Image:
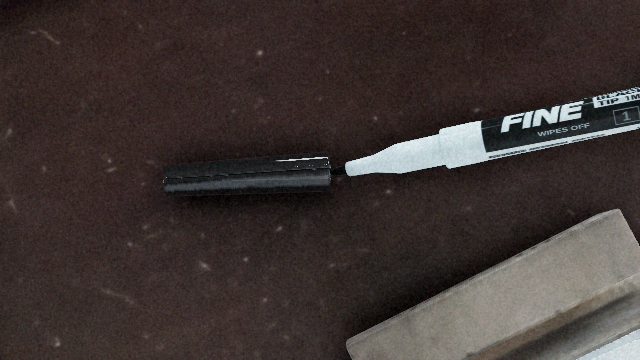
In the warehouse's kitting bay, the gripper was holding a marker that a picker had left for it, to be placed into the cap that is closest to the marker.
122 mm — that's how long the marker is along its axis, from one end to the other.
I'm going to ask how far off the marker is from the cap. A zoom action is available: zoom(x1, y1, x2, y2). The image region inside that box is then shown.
zoom(320, 110, 430, 220)
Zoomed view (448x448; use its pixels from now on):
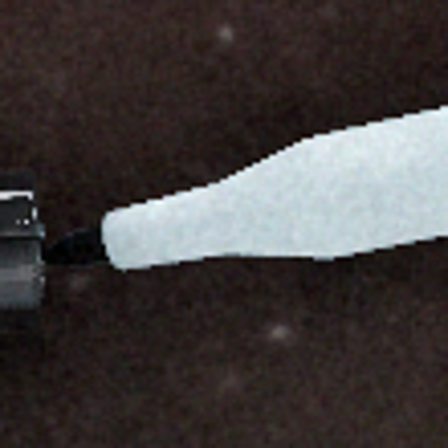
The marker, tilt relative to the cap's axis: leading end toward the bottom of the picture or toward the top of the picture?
down
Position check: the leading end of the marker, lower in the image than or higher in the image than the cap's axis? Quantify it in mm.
lower, 0.5 mm
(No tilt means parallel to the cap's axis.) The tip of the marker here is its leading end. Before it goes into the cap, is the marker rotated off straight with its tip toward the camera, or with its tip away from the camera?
It's rotated with its tip away from the camera.
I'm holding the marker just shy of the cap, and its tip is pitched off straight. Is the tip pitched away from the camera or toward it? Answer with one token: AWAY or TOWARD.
AWAY
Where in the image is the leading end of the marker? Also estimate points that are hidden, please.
[41, 256]
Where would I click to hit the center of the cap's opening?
[39, 249]
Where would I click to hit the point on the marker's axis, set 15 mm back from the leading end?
[245, 213]
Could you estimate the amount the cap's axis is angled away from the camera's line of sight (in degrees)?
89.8 degrees
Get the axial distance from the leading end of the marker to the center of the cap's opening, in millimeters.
0.1 mm
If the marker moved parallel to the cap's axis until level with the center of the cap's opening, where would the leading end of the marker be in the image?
[40, 257]
